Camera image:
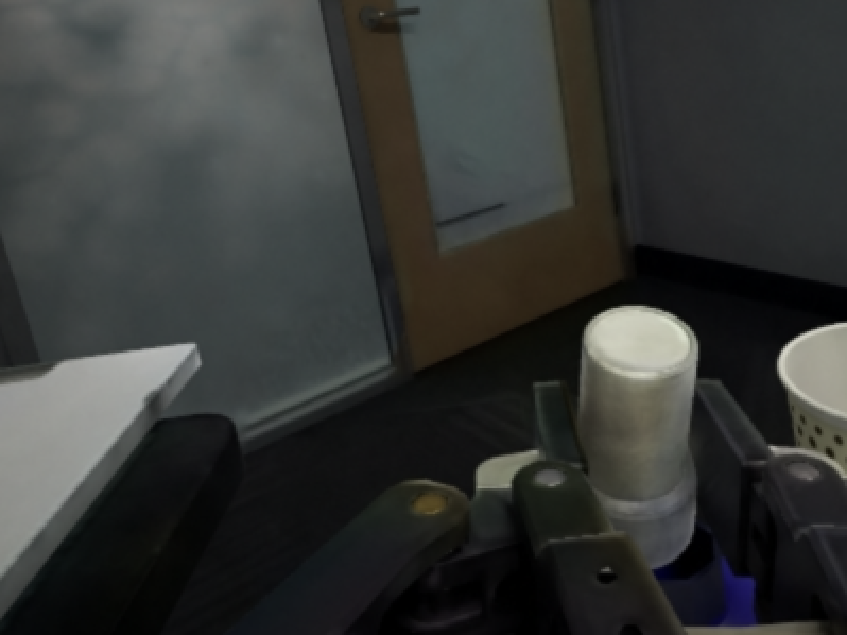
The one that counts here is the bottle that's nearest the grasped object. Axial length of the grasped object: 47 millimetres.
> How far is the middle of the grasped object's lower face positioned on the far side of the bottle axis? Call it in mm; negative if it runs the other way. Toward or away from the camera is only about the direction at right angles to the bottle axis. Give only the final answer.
2.4
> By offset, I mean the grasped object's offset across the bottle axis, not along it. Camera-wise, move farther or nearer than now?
Nearer
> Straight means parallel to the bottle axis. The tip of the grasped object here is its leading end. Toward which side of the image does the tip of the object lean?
Left
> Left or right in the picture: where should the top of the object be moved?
Left
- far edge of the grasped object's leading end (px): [622, 461]
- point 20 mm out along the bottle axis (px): [658, 464]
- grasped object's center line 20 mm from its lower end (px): [631, 444]
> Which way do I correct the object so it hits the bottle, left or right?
right
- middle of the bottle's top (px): [667, 547]
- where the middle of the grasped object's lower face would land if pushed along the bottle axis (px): [628, 542]
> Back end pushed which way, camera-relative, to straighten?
Away from the camera.
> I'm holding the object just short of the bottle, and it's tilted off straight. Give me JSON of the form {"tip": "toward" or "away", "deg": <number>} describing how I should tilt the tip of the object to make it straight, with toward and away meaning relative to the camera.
{"tip": "toward", "deg": 14}
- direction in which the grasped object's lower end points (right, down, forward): [-0.01, 0.88, 0.47]
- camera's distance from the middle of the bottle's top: 18.5 cm
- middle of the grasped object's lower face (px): [625, 513]
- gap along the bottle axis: 7.3 mm
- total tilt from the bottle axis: 17°
